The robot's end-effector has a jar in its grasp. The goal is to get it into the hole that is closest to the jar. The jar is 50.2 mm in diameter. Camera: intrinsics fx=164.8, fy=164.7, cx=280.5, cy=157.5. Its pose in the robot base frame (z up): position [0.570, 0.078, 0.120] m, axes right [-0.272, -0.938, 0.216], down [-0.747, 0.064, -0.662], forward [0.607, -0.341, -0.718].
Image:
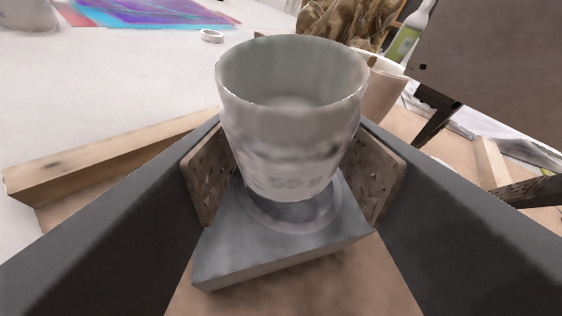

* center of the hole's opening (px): [290, 177]
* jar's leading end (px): [286, 159]
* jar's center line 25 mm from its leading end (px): [288, 125]
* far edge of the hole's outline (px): [301, 149]
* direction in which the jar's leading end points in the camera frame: [0.01, 0.58, 0.81]
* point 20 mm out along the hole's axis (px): [301, 154]
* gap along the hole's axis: 10.1 mm
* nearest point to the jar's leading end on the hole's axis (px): [295, 166]
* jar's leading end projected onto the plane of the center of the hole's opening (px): [282, 170]
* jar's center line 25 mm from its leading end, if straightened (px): [300, 122]
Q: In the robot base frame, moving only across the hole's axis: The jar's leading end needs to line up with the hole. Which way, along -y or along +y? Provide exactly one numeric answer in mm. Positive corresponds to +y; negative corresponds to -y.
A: -3.2
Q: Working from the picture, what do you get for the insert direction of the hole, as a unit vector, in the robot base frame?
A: [0.00, 0.00, -1.00]
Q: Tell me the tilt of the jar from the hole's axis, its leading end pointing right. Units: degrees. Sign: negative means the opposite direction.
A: 10
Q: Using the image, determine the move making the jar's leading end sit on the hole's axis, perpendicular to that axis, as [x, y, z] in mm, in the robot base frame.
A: [-5.3, -3.2, 0.0]
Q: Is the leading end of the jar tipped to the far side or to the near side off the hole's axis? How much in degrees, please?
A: 11° to the far side
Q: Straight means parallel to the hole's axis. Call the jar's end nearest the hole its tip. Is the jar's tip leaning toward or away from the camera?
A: It's leaning away from the camera.
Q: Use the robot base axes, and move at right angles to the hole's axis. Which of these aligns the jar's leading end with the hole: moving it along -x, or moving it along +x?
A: -x
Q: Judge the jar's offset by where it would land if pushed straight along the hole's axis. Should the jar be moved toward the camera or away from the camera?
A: toward the camera
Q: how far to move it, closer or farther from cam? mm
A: closer, 2.5 mm
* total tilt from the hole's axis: 15°
